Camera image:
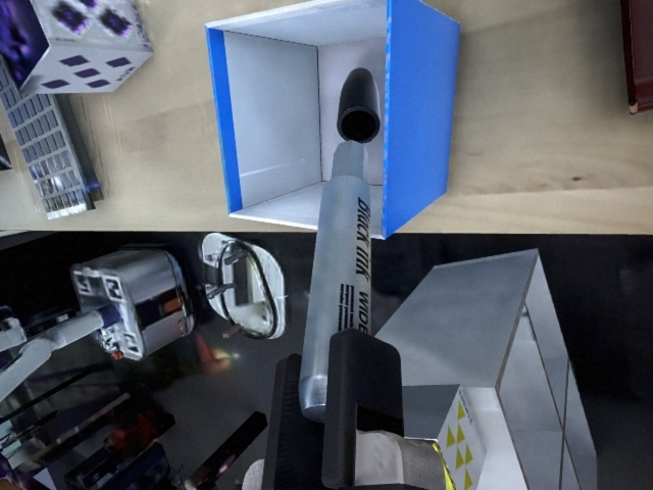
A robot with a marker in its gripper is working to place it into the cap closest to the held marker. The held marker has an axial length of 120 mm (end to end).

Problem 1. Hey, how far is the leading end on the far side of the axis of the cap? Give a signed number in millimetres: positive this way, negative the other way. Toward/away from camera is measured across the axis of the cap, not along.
0.6
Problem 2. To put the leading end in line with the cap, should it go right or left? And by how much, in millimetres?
3.0 mm right
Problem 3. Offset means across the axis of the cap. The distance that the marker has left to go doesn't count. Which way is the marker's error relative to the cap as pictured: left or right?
Left
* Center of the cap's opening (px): [358, 126]
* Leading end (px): [350, 154]
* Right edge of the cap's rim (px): [376, 126]
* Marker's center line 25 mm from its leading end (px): [348, 189]
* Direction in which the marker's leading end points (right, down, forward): [0.08, -0.76, 0.64]
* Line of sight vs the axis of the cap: 32.9°
